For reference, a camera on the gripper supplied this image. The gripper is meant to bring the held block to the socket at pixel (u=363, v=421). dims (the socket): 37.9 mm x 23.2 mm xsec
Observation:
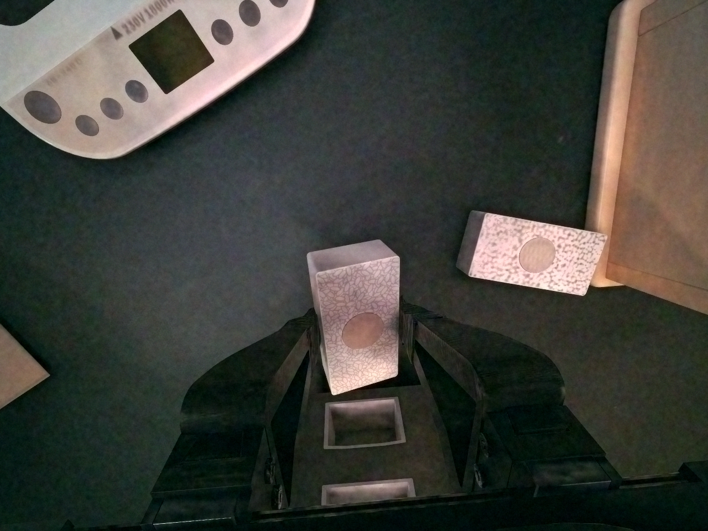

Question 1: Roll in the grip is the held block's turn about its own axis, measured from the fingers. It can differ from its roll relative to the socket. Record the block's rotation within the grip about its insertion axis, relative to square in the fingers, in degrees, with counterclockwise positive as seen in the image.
+15°

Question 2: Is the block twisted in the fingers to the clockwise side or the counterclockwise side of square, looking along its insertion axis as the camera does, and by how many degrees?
the counterclockwise side, 15 degrees

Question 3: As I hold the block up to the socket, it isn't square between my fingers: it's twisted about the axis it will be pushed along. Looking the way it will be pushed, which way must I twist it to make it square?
Clockwise

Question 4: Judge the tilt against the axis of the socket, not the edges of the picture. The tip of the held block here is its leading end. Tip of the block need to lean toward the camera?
No

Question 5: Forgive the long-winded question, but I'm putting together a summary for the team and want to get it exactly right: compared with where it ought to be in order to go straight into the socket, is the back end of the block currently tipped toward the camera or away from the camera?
Away

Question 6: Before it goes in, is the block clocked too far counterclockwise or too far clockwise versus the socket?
counterclockwise

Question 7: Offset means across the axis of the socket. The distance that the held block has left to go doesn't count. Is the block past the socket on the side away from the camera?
Yes
